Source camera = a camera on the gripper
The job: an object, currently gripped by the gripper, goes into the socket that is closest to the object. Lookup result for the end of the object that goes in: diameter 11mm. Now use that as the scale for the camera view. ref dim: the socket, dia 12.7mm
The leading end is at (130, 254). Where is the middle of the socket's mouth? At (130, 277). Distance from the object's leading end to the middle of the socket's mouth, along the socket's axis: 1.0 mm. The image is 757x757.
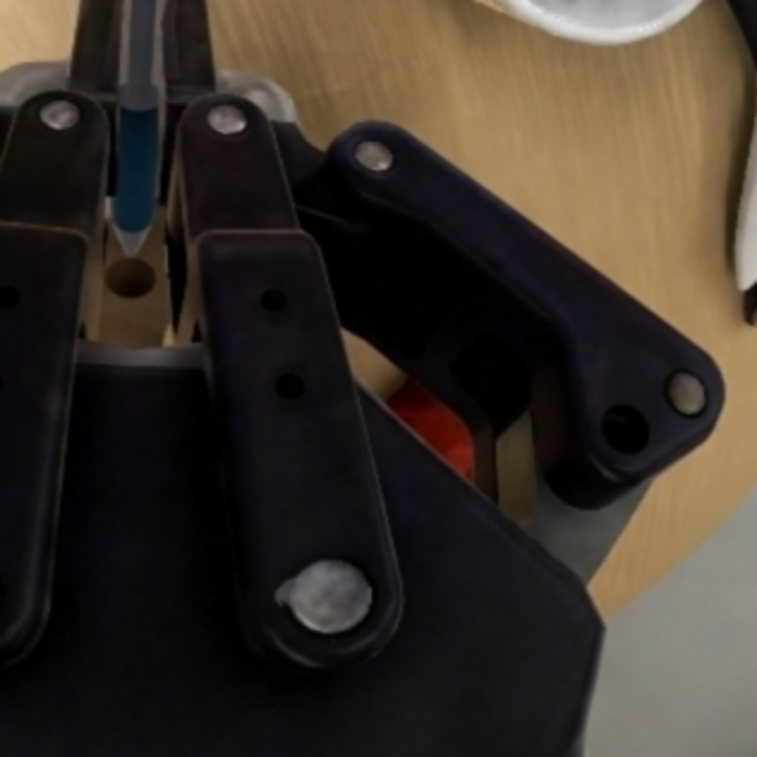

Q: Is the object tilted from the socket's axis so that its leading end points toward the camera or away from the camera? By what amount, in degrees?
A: 0 deg
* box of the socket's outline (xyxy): [104, 257, 155, 298]
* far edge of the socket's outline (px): (131, 257)
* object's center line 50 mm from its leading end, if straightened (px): (139, 105)
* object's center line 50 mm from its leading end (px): (138, 106)

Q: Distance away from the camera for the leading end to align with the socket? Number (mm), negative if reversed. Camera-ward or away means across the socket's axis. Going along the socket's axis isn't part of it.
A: -6.8

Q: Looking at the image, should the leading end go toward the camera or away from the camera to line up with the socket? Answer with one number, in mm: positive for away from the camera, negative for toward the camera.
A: -6.8
